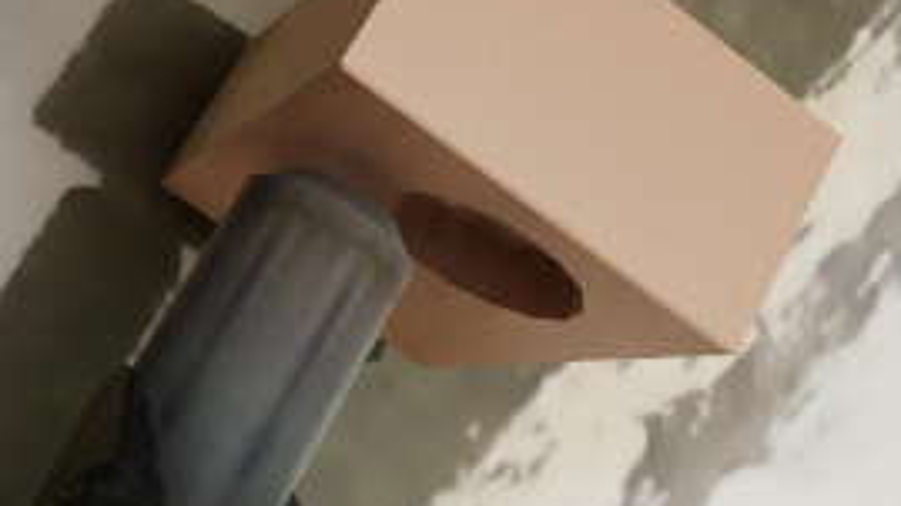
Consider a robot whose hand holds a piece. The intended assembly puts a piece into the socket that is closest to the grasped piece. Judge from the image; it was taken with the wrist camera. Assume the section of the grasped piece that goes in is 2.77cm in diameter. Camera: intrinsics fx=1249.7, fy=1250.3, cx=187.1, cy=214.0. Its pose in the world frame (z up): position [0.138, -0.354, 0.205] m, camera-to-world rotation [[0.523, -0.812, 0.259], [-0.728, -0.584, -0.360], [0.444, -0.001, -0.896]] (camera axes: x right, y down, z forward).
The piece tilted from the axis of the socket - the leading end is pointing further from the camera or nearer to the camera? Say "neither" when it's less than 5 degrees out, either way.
neither
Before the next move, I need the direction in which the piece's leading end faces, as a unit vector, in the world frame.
[1.00, 0.00, 0.00]
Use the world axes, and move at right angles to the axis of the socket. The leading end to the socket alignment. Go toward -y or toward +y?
-y
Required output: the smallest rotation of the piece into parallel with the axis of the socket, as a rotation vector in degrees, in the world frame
[0, 0, 0]
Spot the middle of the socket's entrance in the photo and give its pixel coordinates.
(477, 257)
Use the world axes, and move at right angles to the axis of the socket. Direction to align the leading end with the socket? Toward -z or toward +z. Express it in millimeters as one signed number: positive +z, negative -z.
11.9
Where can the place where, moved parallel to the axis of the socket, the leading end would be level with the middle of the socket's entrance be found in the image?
(350, 190)
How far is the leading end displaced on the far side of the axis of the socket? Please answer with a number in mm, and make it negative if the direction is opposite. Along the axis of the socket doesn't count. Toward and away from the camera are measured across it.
1.6
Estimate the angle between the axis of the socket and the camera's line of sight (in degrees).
70
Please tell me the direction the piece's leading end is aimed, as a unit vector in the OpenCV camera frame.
[0.52, -0.81, 0.26]
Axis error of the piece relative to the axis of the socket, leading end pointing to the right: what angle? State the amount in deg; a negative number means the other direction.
0
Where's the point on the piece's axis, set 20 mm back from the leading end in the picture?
(272, 319)
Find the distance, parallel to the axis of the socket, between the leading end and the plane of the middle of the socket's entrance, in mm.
2.6 mm
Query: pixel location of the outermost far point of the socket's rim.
(453, 286)
